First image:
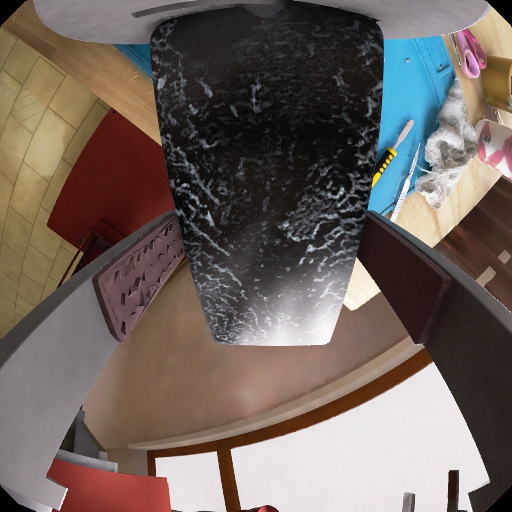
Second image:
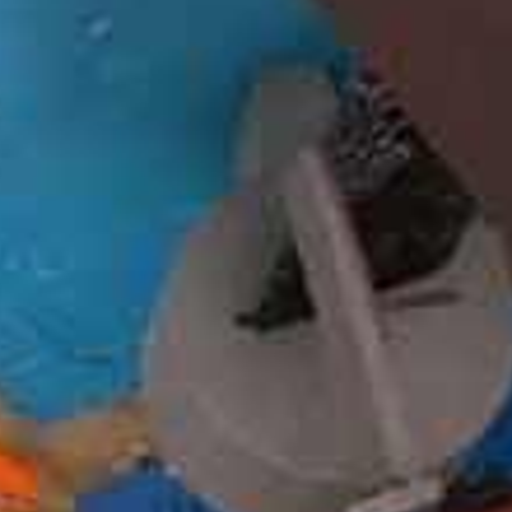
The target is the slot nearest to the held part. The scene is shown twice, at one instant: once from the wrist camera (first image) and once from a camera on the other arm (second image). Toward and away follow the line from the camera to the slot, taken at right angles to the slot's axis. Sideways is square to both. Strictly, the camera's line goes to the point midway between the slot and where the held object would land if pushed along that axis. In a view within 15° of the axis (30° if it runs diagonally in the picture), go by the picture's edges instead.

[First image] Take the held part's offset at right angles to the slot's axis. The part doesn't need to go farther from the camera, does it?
No, it doesn't.
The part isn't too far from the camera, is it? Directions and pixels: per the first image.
Yes, it is.
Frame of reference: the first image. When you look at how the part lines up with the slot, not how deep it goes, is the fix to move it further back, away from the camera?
No
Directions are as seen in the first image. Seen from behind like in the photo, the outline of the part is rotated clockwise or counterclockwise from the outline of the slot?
counterclockwise
